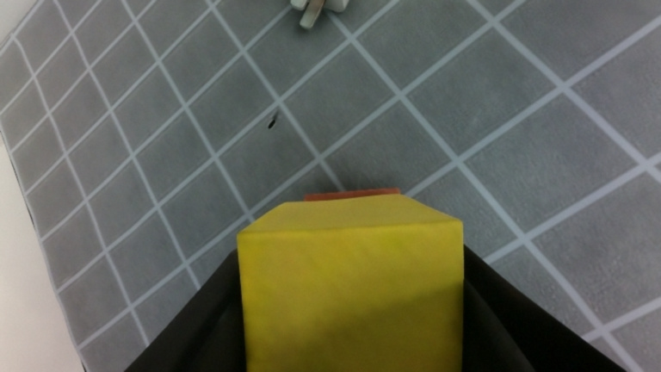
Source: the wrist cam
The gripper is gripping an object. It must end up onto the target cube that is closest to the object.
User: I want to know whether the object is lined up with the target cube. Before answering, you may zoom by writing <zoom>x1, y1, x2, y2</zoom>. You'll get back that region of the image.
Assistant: <zoom>180, 90, 460, 370</zoom>
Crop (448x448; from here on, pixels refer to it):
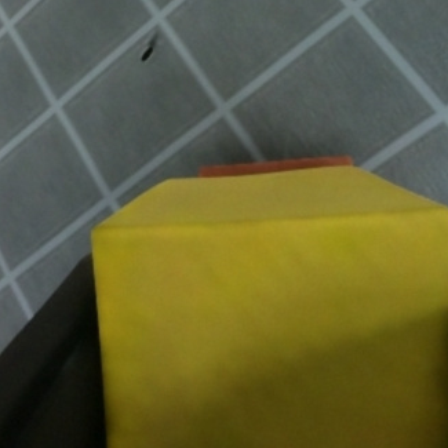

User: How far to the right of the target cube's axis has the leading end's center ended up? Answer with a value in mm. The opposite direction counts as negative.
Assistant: 0.5

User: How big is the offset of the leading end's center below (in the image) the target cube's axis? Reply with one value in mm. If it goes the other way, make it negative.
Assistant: 2.1

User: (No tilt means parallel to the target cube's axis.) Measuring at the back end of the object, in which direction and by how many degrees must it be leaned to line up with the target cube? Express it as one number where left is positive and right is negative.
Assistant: +13°

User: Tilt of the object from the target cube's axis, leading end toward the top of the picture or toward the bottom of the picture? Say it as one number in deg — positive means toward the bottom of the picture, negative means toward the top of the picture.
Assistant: -8

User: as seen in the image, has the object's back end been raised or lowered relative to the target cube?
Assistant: it's been lowered.

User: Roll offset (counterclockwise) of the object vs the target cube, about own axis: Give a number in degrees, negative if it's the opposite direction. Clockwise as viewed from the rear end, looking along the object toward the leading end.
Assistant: -2

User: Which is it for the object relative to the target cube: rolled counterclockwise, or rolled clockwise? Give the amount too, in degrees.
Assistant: clockwise, 2°

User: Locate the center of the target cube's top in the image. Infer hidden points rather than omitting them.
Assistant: [267, 248]

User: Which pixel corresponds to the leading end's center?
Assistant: [263, 265]

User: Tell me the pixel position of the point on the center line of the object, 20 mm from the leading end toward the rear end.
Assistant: [266, 317]

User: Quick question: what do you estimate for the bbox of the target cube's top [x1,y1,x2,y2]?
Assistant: [181, 153, 369, 343]

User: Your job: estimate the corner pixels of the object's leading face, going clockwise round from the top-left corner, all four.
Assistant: [165, 173], [354, 165], [360, 356], [176, 361]

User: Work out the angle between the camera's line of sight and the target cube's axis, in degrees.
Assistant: 15°

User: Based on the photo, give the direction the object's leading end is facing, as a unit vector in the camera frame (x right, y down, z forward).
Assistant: [0.04, -0.06, 1.00]

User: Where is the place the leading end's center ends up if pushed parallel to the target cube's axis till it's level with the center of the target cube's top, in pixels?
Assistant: [270, 258]
